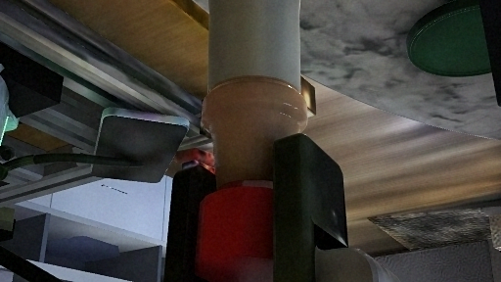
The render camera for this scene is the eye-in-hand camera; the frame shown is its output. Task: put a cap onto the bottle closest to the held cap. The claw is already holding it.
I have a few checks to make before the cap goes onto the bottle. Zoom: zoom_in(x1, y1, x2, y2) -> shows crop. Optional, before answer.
zoom_in(210, 132, 360, 282)
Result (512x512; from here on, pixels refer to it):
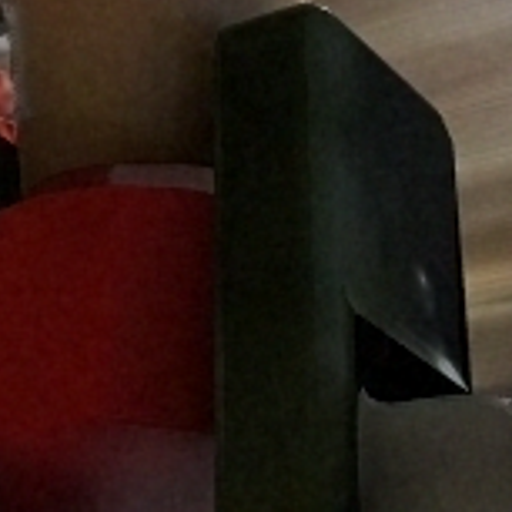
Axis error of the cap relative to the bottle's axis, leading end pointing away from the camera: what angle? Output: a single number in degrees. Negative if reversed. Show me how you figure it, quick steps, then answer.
Leading end at (143, 262)
10 mm back along its center line: (139, 407)
If it were straight, that would be at (142, 412)
The difference has a component of 4.1 px towards the camera
At about 3.54 px/mm, that's 4.1 / 3.54 = 1.2 mm
Its rear end leans asin(1.2 / 10) = 7° that way, so its leading end points away from the camera
Answer: 7
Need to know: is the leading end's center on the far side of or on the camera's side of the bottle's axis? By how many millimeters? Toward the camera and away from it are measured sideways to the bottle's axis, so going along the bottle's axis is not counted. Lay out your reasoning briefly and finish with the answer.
Leading end at (143, 262), bottle at (149, 205)
Gap along the axis ≈ 5.3 mm
Pushed straight on, it lands at (144, 187)
Its miss has a component of 18.5 px towards the camera
Scale that way ≈ 4.73 px/mm
Offset = 18.5 / 4.73 = 3.9 mm
Answer: 3.9 mm to the camera's side
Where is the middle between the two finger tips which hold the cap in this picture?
(167, 123)
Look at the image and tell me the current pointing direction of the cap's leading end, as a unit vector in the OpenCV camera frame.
[0.03, -0.87, 0.50]
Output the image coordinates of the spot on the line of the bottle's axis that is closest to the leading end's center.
(149, 279)
